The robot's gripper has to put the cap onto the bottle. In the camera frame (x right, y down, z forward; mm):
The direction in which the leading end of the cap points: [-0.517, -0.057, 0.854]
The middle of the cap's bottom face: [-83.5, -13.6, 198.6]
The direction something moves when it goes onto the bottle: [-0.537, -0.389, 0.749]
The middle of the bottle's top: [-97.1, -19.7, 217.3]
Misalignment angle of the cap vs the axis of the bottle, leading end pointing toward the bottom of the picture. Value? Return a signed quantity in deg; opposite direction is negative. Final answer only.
20
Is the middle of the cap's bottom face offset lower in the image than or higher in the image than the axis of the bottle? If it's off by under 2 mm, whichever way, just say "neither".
higher
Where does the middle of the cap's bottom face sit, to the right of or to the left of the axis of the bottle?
right
